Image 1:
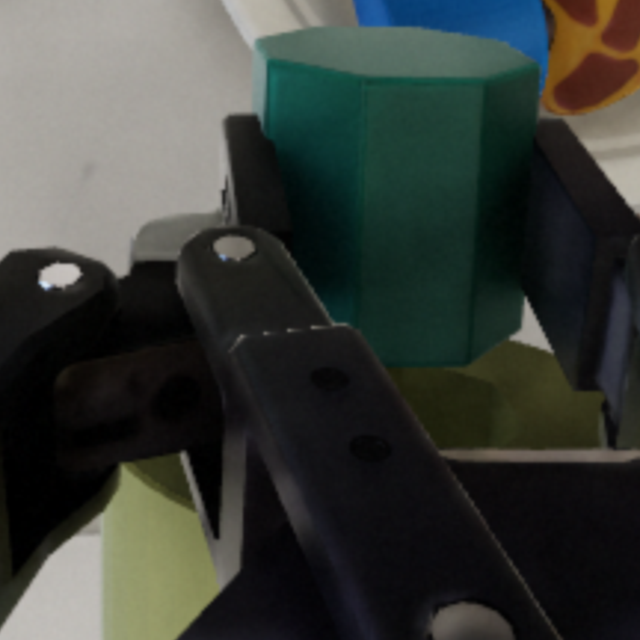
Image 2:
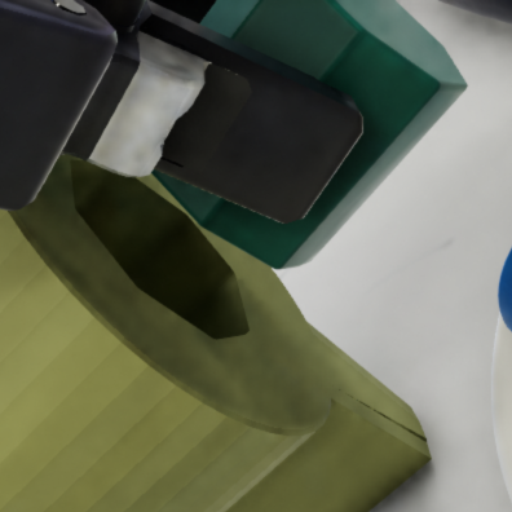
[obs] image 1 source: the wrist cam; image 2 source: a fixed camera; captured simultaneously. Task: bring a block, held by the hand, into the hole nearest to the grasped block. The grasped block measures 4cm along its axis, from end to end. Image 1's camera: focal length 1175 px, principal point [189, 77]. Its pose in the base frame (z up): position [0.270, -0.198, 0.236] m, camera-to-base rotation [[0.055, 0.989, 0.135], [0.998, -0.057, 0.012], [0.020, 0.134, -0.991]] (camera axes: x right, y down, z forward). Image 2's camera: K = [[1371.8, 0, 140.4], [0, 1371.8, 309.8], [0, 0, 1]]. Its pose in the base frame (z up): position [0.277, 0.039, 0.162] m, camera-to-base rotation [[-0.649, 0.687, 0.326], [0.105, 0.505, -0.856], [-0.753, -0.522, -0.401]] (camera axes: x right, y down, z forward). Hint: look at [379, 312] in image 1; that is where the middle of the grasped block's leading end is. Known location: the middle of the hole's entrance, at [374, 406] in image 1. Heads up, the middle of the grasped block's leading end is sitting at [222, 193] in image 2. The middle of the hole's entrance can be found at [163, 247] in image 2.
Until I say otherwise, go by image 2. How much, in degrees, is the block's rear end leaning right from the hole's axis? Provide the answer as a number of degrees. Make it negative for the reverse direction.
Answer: -5

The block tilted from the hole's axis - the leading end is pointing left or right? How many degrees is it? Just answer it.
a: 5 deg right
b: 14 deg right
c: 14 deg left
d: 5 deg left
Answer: a

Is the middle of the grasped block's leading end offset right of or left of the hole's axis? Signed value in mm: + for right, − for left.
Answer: 0.5

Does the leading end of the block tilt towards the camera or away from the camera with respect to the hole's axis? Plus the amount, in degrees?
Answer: 2 deg away

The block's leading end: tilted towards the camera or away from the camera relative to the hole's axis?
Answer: away

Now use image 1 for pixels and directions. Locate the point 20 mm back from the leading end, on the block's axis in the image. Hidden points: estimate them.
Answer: [386, 183]

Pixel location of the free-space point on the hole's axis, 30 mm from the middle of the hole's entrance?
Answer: [380, 210]

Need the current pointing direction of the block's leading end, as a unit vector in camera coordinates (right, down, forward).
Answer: [-0.01, 0.97, 0.22]

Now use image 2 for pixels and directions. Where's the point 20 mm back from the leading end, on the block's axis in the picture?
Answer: [296, 103]

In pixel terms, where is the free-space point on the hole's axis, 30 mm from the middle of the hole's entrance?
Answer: [283, 126]

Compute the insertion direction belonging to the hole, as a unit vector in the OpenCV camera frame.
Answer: [-0.65, 0.65, 0.38]

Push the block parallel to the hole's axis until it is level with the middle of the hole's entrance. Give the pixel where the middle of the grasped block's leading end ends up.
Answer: [165, 250]

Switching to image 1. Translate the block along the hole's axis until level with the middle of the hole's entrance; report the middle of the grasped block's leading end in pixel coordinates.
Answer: [376, 404]
